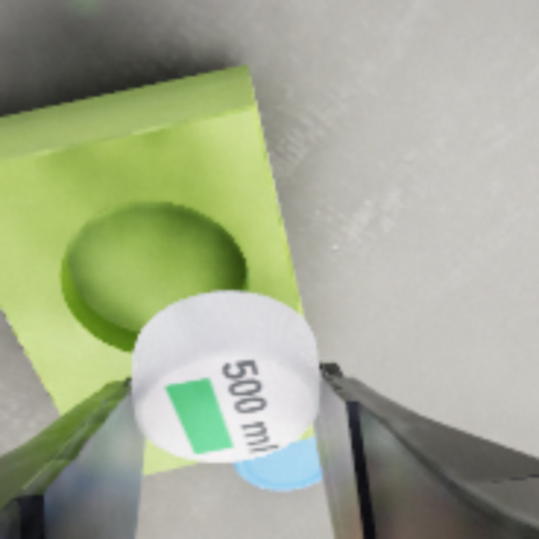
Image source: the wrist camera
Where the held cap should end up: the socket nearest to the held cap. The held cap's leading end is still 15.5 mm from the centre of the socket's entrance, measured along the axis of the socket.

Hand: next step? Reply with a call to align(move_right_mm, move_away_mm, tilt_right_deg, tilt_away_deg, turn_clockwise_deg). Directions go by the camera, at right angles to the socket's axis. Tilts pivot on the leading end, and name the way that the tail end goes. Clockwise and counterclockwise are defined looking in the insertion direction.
align(-13.3, -5.0, -1, -8, 0)
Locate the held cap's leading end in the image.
x=226, y=358
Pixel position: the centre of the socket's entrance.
x=157, y=285
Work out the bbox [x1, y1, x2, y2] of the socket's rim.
[60, 201, 249, 356]
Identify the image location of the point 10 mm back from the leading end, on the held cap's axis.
x=228, y=402
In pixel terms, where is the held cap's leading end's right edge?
x=315, y=358
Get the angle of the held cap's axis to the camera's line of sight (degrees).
48
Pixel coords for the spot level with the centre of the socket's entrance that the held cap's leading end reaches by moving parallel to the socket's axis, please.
x=225, y=308
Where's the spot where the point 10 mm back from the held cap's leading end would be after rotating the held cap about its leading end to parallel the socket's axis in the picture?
x=228, y=396
